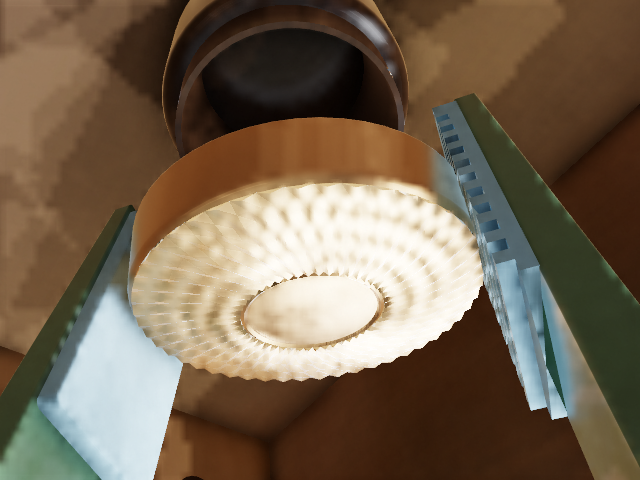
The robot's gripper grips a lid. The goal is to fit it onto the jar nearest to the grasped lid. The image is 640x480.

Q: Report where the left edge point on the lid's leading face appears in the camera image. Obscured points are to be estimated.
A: [139, 263]

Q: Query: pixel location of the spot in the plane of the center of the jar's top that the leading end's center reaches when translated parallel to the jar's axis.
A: [292, 151]

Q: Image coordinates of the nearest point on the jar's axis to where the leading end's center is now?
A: [302, 227]

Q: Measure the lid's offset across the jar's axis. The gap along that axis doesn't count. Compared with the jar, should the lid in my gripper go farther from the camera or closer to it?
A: It should go closer to the camera.

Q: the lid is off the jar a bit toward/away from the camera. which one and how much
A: away, 3 mm

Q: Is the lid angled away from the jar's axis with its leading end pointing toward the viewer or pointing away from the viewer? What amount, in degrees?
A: 15° toward

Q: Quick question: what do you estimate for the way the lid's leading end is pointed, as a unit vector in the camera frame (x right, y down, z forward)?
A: [-0.11, -0.79, 0.61]

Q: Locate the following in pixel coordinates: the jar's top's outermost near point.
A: [277, 20]

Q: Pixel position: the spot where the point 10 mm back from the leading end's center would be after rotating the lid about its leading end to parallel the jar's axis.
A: [309, 283]

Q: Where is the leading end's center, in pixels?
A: [304, 243]

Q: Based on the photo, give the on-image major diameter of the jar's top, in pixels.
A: 229

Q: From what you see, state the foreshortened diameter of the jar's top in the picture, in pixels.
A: 205

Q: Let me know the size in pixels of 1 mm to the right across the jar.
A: 4.9

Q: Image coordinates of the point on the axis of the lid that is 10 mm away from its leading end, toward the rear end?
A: [310, 293]

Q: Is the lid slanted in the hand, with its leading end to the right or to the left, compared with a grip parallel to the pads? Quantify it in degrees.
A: 0°

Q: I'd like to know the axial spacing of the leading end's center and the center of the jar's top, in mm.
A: 31

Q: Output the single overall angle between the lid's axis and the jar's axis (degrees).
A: 15
